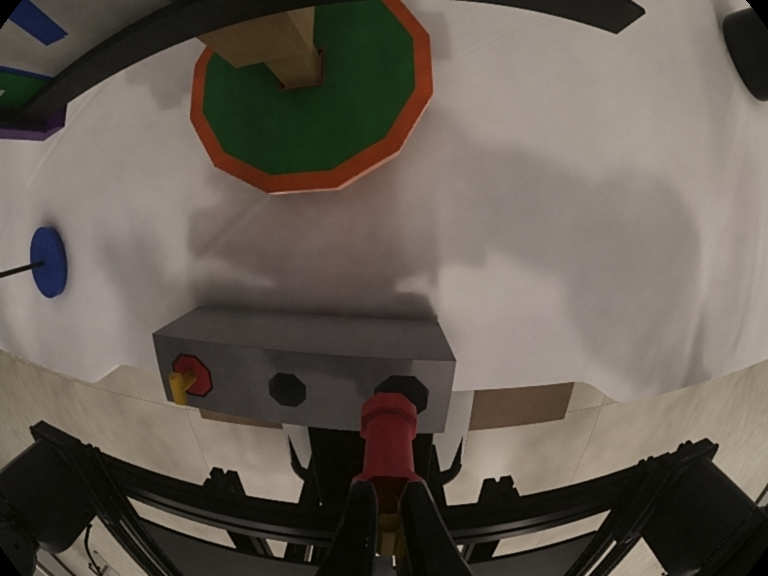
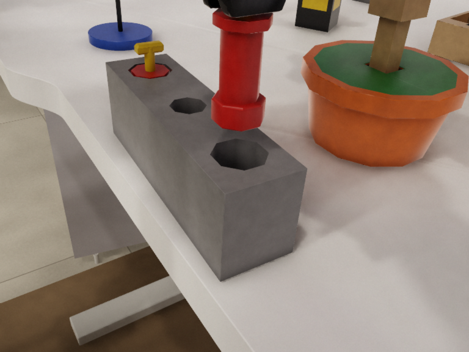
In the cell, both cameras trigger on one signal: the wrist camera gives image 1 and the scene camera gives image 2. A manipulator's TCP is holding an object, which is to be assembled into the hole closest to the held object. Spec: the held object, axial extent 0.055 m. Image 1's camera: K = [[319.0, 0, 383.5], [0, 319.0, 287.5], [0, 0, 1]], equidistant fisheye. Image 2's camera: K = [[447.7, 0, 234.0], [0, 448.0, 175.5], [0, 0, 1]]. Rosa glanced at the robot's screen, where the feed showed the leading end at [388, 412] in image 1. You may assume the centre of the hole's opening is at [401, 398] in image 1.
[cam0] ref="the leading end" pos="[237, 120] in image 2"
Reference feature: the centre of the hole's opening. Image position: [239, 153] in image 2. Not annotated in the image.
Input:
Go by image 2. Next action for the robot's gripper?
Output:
Move the object 1.7 mm right and 5.1 mm towards the camera. Then push it straight in.
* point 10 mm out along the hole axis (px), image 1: [402, 413]
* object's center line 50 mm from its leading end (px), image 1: [387, 529]
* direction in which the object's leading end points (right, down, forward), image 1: [0.01, -0.24, 0.97]
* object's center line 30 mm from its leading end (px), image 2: [241, 42]
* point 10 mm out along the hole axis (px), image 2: [241, 131]
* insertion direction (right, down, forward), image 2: [-0.05, 0.82, 0.57]
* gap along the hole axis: 11.9 mm
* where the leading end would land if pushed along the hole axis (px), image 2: [236, 146]
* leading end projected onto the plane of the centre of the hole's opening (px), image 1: [388, 395]

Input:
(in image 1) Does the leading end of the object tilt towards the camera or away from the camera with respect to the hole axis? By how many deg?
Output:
0 deg
